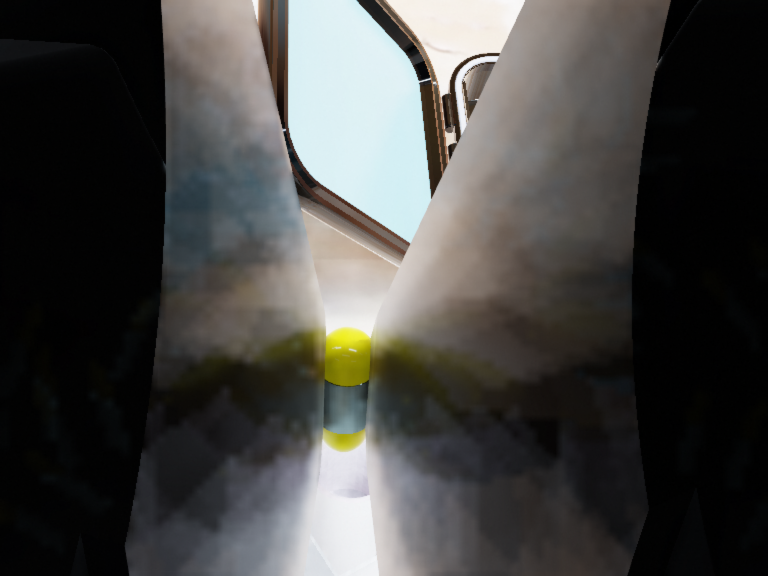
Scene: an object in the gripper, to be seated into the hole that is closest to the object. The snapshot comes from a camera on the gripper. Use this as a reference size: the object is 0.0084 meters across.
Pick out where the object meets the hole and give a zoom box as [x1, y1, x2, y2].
[150, 156, 570, 576]
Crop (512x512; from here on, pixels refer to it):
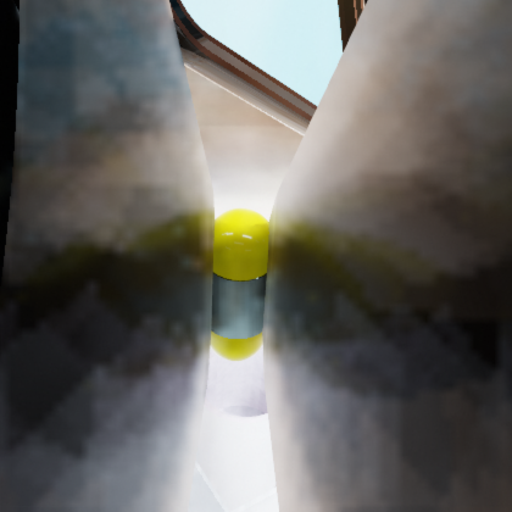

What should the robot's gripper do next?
Move the object 0.0017 m right and 0.0074 m to the far side. Then slide it straight in.
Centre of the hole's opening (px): [245, 380]
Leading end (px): [235, 351]
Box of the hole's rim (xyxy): [200, 347, 289, 416]
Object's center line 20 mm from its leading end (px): [241, 226]
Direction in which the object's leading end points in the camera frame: [-0.07, 0.85, 0.52]

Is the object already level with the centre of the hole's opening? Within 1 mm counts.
No
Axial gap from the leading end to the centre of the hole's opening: 0.0132 m
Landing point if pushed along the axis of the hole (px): [229, 420]
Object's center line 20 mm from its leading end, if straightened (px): [245, 227]
